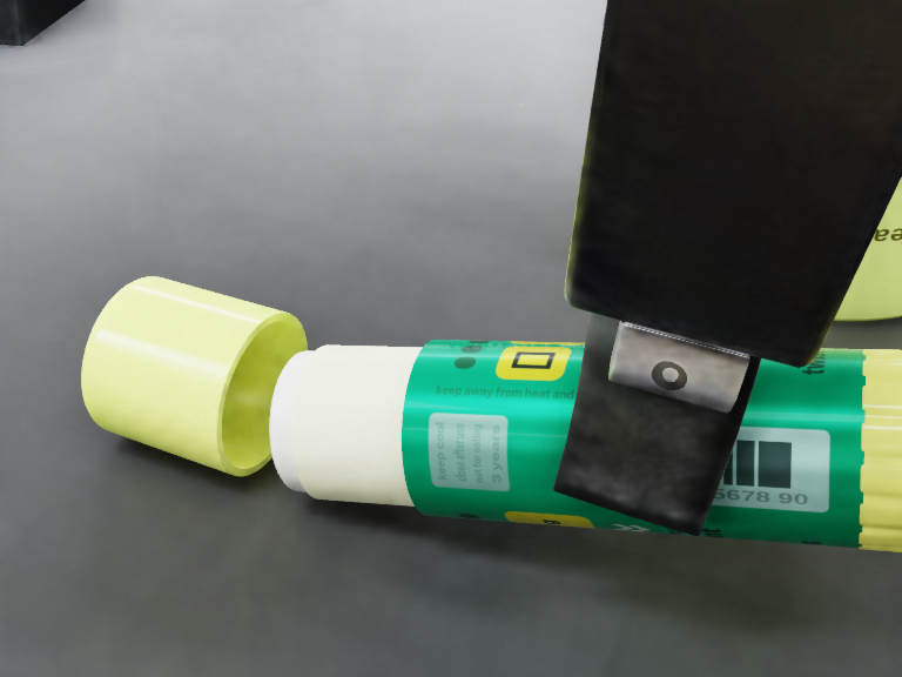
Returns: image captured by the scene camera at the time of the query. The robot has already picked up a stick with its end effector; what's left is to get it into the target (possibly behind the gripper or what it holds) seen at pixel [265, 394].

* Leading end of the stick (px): (300, 420)
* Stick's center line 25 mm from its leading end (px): (433, 427)
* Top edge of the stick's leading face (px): (308, 351)
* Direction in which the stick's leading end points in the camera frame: [-0.94, -0.02, 0.33]
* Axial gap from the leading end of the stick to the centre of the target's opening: 8.5 mm
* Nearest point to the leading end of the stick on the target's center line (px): (306, 407)
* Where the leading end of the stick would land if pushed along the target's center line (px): (259, 407)
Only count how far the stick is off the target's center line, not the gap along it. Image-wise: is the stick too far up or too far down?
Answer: Too far down
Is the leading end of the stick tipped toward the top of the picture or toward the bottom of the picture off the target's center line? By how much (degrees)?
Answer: 13.4° down
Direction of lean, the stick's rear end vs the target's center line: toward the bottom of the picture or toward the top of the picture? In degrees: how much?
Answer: 13.4° up
